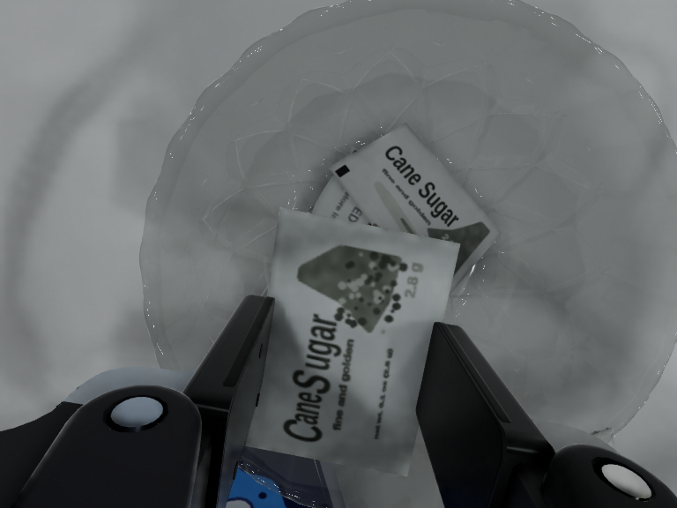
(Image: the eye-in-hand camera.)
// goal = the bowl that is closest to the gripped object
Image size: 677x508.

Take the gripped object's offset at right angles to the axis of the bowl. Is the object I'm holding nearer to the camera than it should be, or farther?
It's farther than it should be.
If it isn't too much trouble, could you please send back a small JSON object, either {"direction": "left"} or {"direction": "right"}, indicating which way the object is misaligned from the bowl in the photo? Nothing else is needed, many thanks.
{"direction": "left"}
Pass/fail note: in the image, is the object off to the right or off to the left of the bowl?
Off to the left
